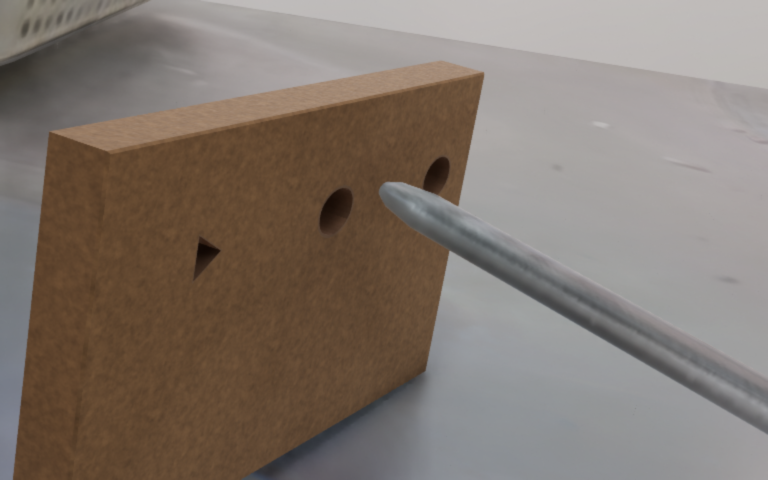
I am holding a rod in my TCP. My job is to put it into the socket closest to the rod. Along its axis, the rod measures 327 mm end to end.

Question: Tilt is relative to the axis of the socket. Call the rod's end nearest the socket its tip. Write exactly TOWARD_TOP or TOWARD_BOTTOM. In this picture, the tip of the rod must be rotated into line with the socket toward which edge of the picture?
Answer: TOWARD_BOTTOM
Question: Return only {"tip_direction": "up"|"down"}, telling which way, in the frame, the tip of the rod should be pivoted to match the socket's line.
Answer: {"tip_direction": "down"}
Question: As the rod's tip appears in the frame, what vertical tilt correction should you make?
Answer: Tip tilted down
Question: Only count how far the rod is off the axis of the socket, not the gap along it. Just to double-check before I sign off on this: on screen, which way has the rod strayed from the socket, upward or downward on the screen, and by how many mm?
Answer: Upward, 10 mm
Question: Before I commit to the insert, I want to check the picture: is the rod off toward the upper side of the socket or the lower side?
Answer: It's off toward the upper side in the picture.
